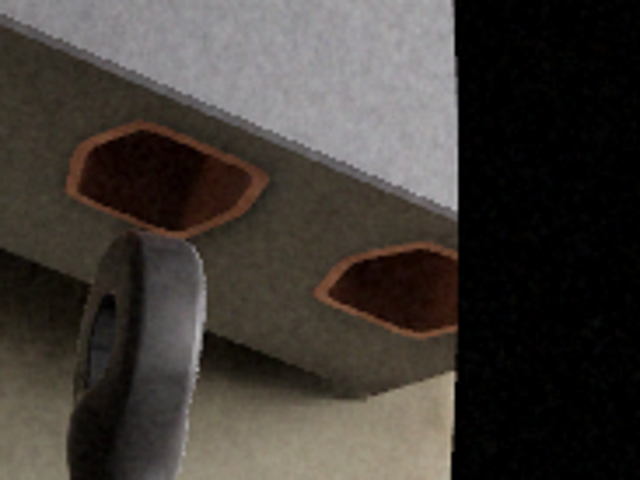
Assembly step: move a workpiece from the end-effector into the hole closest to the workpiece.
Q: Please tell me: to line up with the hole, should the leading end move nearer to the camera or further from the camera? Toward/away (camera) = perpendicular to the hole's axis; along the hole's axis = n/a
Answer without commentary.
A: Further
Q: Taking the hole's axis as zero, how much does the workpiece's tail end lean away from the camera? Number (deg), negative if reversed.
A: 3.5
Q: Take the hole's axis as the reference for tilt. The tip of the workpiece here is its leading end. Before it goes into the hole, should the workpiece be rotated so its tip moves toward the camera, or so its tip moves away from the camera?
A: It should be rotated so its tip moves away from the camera.
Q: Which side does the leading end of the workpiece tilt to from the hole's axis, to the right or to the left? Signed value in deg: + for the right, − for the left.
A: -12.5
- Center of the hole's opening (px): (157, 183)
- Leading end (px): (150, 235)
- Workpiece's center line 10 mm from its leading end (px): (138, 357)
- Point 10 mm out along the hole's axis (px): (120, 291)
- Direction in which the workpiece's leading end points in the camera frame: [0.10, -0.99, 0.09]
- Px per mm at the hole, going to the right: 11.7
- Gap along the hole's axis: 6.9 mm
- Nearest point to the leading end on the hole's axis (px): (132, 257)
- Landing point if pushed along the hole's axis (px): (177, 158)
